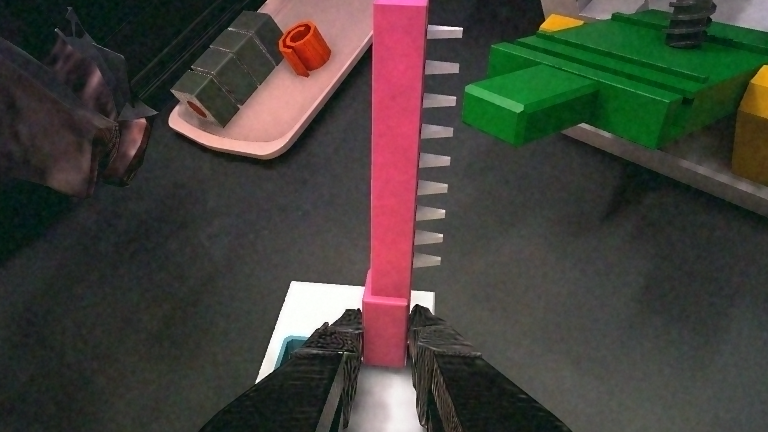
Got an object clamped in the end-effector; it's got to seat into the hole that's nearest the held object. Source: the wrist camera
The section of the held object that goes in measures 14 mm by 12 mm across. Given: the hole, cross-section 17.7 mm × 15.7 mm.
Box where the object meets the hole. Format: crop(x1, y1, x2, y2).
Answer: crop(170, 62, 540, 432)
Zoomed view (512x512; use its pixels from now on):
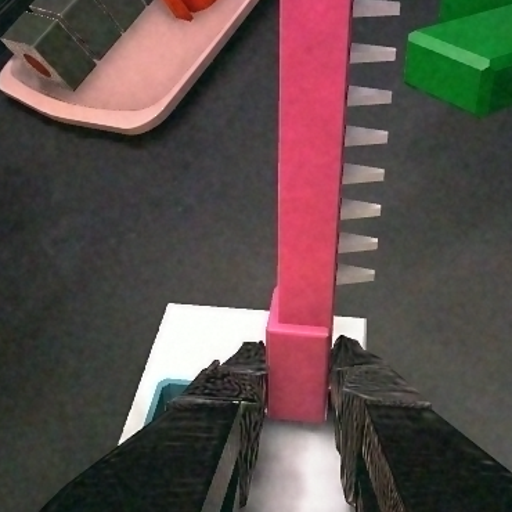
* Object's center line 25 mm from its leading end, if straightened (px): [302, 304]
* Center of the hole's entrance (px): [191, 418]
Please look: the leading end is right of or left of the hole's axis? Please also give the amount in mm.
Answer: 21.9 mm right
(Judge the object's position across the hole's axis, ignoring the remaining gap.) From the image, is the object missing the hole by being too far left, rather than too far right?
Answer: No
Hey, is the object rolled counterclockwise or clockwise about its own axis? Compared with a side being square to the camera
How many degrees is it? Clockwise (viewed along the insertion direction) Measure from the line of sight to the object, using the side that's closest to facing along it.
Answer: 5° clockwise
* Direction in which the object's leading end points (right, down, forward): [-0.02, 0.84, 0.54]
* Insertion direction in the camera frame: [-0.02, 0.83, 0.56]
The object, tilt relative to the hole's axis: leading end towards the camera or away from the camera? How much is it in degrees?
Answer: 1° towards
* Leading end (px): [298, 397]
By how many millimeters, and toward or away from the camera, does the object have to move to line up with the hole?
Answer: 2.3 mm toward the camera.
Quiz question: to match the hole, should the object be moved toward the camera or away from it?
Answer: Toward it
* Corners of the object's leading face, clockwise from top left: [274, 371], [330, 376], [325, 426], [265, 421]
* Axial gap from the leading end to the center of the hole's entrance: 2.2 mm
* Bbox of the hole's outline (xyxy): [141, 382, 236, 457]
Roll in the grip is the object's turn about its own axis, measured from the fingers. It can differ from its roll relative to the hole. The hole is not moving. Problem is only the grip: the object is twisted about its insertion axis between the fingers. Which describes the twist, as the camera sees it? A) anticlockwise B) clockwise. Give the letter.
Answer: B
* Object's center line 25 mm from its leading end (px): [301, 303]
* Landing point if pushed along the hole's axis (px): [298, 405]
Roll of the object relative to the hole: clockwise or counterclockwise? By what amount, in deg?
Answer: 1° clockwise
